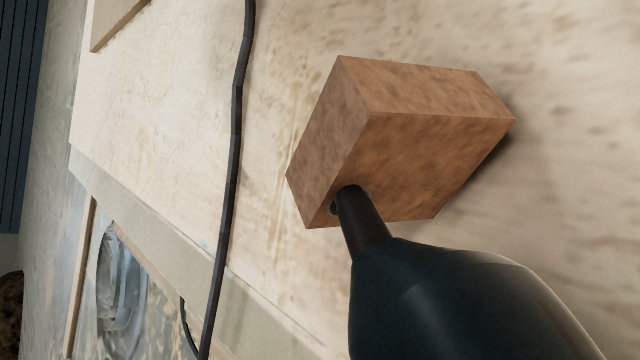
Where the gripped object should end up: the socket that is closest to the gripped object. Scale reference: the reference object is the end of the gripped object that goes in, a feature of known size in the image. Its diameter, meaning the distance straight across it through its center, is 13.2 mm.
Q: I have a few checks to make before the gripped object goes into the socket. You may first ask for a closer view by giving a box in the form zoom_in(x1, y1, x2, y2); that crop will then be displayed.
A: zoom_in(260, 160, 440, 340)
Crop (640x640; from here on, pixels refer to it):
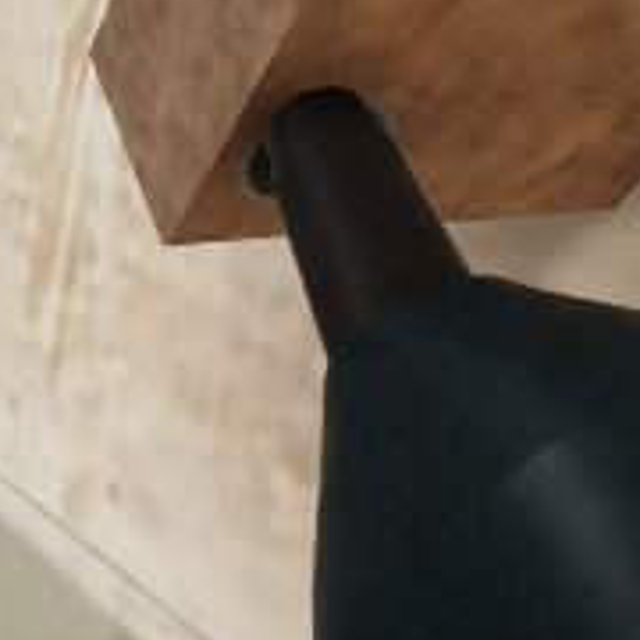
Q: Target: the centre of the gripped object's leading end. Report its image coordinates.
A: [314, 122]
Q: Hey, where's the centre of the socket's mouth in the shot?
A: [317, 153]
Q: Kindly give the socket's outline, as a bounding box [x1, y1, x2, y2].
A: [246, 104, 386, 198]
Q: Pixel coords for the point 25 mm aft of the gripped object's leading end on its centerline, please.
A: [408, 336]
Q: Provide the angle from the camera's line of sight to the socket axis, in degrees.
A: 60
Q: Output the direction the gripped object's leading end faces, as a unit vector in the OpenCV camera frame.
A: [-0.28, -0.71, 0.64]
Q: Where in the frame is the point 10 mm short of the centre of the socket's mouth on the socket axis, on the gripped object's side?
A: [355, 235]
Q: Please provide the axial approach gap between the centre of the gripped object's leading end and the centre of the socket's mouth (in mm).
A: 0.5
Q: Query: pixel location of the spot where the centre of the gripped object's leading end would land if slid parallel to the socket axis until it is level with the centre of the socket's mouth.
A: [313, 117]
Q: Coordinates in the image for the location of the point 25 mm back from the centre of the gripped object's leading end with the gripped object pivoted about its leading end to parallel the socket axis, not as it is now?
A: [419, 345]
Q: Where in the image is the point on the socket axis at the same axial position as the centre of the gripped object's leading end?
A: [319, 157]
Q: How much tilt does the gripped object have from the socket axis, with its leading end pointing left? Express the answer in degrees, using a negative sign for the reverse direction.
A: -1
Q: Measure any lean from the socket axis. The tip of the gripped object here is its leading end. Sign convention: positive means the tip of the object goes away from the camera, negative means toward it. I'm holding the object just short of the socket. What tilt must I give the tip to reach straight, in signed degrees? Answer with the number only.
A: -6
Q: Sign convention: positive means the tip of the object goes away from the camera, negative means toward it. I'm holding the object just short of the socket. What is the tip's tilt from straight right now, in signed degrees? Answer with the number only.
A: 6
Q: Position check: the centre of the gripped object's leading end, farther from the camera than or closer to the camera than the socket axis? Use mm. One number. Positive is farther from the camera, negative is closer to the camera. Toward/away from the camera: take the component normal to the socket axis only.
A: -6.3
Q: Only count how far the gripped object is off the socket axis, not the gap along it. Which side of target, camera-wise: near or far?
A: Near.
